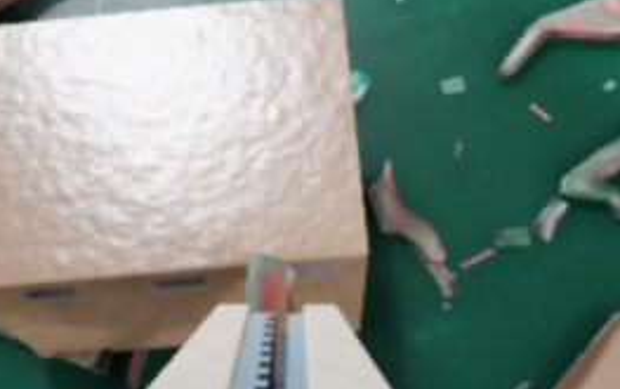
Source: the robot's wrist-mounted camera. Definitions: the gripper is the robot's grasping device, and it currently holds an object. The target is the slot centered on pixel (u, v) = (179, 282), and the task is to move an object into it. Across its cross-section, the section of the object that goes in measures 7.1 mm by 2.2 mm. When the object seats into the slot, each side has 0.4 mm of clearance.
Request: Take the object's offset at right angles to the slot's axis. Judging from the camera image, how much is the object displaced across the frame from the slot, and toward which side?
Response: 13.3 mm toward the right
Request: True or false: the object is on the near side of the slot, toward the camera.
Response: True
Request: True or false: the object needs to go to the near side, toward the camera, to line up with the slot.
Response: False
